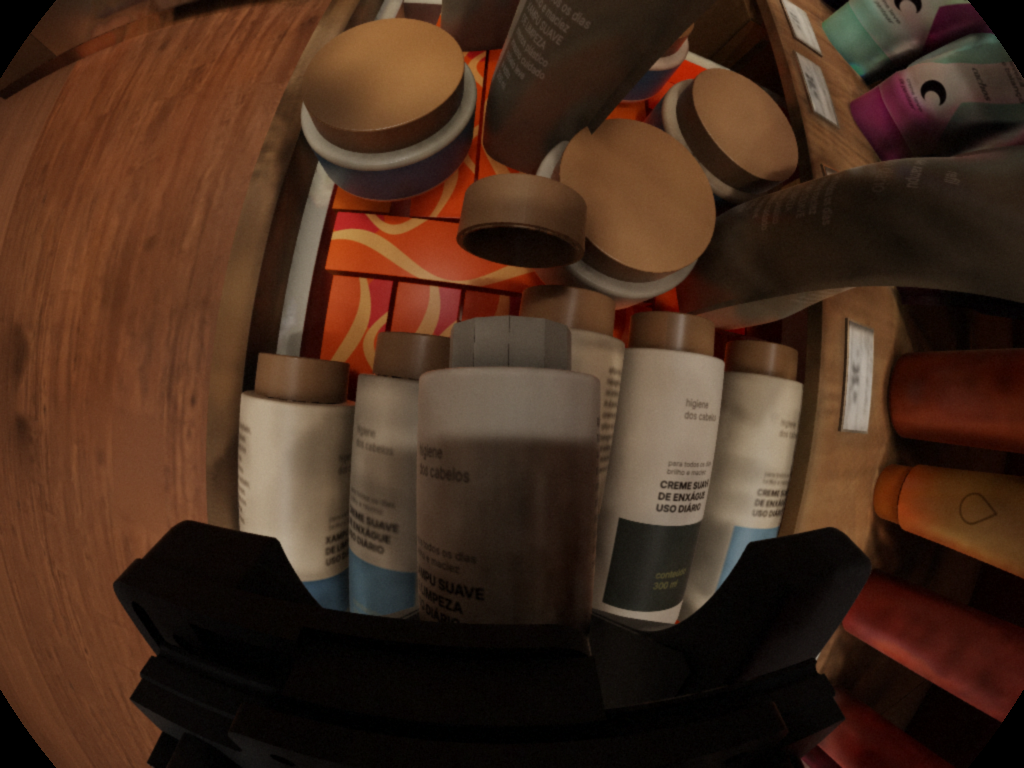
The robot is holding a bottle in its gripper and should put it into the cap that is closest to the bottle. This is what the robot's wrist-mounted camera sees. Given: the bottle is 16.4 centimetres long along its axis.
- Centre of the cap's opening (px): x=519, y=249
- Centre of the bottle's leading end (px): x=510, y=331
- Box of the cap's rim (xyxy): [463, 226, 577, 267]
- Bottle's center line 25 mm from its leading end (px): x=509, y=407
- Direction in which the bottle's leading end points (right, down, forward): [0.02, -1.00, 0.10]
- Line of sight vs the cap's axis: 70.7 degrees
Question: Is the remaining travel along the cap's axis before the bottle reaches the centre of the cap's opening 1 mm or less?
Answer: No
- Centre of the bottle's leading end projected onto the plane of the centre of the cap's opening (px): x=521, y=244
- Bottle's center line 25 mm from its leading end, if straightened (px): x=501, y=406
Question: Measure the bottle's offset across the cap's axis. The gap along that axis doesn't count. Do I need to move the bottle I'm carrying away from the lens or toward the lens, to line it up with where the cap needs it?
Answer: I need to move it away from the lens.
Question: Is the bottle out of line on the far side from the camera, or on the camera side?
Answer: On the camera side, 6 mm.
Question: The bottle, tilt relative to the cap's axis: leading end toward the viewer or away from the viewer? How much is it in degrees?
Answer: Away, 5.1 degrees
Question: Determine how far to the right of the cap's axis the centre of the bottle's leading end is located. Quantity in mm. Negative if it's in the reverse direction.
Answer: 0
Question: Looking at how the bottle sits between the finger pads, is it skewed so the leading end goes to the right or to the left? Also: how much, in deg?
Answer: Right, 0.1 degrees
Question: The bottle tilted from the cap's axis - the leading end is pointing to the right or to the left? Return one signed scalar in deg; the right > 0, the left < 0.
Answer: -5.7
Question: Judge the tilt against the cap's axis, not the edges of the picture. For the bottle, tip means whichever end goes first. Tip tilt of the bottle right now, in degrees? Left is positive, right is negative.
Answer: +5.7°
